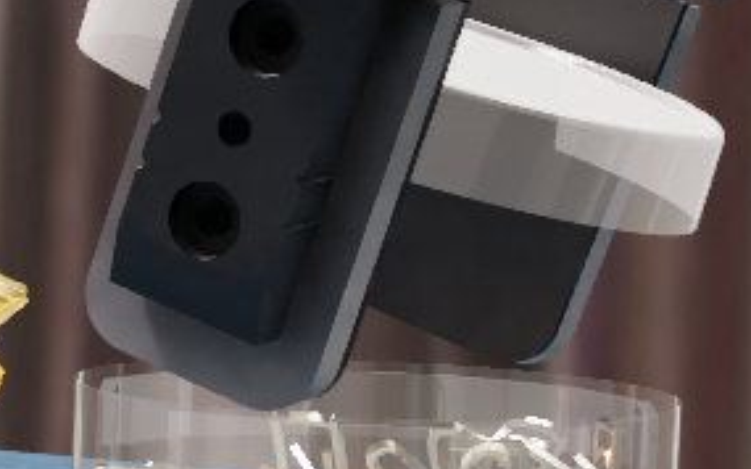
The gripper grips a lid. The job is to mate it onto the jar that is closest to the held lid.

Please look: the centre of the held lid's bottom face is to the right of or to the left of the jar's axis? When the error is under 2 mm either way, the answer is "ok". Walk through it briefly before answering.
Bottom at (388, 131), jar at (378, 397)
Gap along the axis ≈ 23.7 mm
Pushed straight on, it lands at (376, 397)
Its miss has a component of 1.3 px to the left
Scale that way ≈ 11.23 px/mm
Offset = 1.3 / 11.23 = 0.1 mm
Final answer: ok
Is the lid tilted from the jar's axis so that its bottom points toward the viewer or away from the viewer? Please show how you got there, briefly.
If it were straight, the lid would be seen about 87° from end-on
It's seen about 83° from end-on
Its upper end leans 87 - 83 = 4° toward the viewer, so its bottom points away from the viewer
Final answer: away
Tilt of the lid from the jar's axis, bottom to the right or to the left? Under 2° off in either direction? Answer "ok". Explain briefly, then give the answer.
Bottom at (388, 131)
10 mm back along its center line: (420, 23)
If it were straight, that would be at (393, 18)
The difference has a component of 27.8 px to the right
At about 11.33 px/mm, that's 27.8 / 11.33 = 2.5 mm
Its upper end leans asin(2.5 / 10) = 14° that way, so its bottom points to the left
Final answer: left
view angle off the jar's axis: 84°
